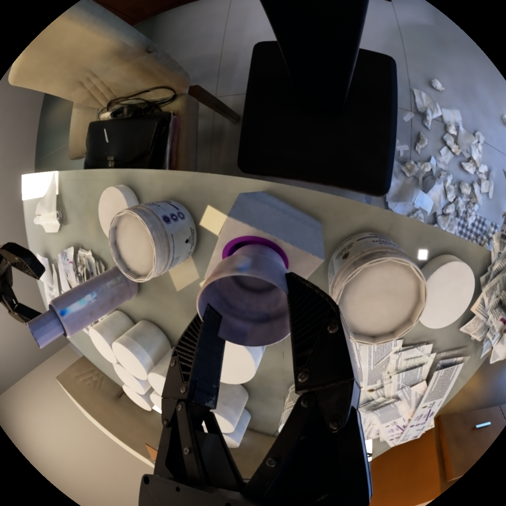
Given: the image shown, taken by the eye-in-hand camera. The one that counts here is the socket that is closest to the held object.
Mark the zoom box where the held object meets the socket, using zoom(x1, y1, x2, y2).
zoom(180, 220, 330, 370)
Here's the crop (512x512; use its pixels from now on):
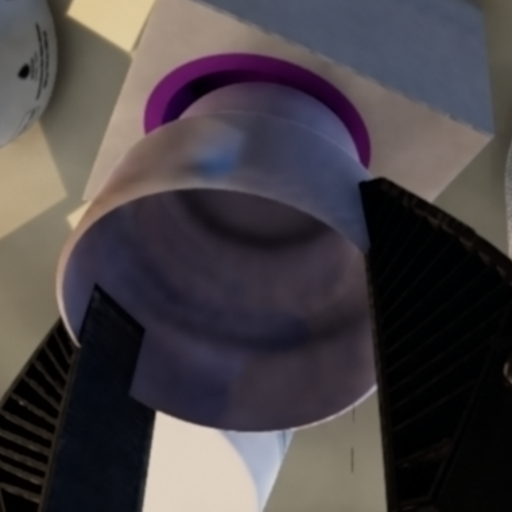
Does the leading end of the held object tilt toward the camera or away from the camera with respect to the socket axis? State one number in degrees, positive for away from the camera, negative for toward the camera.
15
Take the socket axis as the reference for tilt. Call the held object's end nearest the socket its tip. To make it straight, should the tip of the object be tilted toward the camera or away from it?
The tip should be tilted 15° toward the camera.
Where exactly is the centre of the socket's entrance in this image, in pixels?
[254, 145]
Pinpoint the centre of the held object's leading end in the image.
[263, 165]
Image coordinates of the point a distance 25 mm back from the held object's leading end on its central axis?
[248, 226]
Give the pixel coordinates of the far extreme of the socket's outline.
[240, 204]
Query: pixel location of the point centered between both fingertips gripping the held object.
[249, 252]
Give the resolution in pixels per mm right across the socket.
4.1
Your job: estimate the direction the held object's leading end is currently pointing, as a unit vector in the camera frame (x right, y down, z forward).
[0.14, -0.46, 0.88]
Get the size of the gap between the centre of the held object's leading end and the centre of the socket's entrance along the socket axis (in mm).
5.3
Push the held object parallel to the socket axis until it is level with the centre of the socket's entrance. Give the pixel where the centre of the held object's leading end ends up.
[267, 149]
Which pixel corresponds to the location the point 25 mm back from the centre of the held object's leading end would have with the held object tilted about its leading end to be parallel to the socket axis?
[243, 247]
